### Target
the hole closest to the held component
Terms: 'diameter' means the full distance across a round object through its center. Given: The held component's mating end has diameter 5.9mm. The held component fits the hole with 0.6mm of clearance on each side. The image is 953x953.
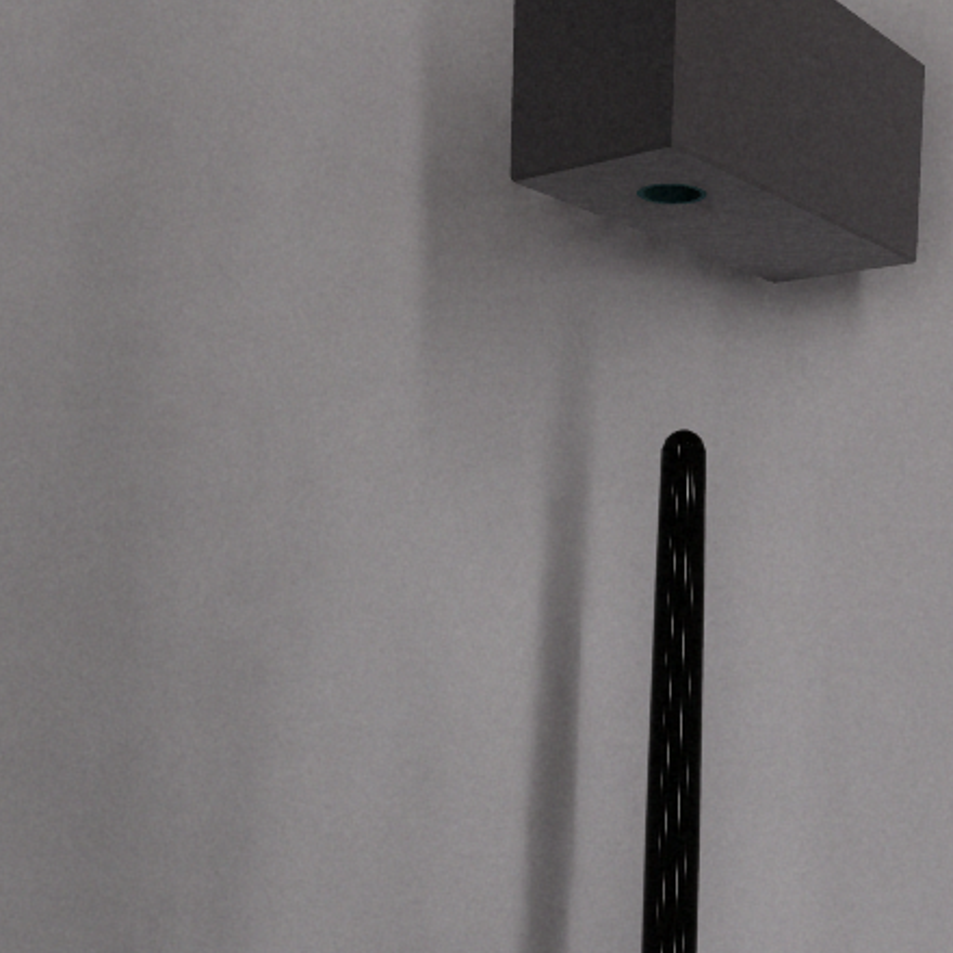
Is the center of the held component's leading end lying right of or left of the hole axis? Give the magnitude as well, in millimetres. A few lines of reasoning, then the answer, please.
Leading end at (684, 430), hole at (671, 194)
Gap along the axis ≈ 27.8 mm
Pushed straight in, it lands at (691, 200)
Its miss has a component of 19.9 px right
Scale that way ≈ 8.26 px/mm
Offset = 19.9 / 8.26 = 2.4 mm
Final answer: 2.4 mm right

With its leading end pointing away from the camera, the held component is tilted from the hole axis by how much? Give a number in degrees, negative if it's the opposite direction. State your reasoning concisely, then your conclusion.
If it were straight, the held component would be seen about 83° from end-on
It's seen about 77° from end-on
Its back end leans 83 - 77 = 6° towards the camera, so its leading end points away from the camera
Final answer: +6

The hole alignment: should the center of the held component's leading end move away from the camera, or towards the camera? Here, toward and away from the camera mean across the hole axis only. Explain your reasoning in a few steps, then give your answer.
Leading end at (684, 430), hole at (671, 194)
Gap along the axis ≈ 27.8 mm
Pushed straight in, it lands at (691, 200)
Its miss has a component of 5.7 px away from the camera
Scale that way ≈ 2.46 px/mm
Offset = 5.7 / 2.46 = 2.3 mm
Final answer: towards

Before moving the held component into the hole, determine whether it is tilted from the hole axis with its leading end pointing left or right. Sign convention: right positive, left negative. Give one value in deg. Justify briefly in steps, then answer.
Leading end at (684, 430)
50 mm back along its center line: (673, 836)
If it were straight, that would be at (671, 832)
The difference has a component of 2.0 px right
At about 8.08 px/mm, that's 2.0 / 8.08 = 0.2 mm
Its back end leans asin(0.2 / 50) = 0° that way
Final answer: 0
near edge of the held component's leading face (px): (684, 425)
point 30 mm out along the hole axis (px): (664, 445)
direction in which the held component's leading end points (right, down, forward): [0.03, -1.00, 0.04]
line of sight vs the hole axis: 74°
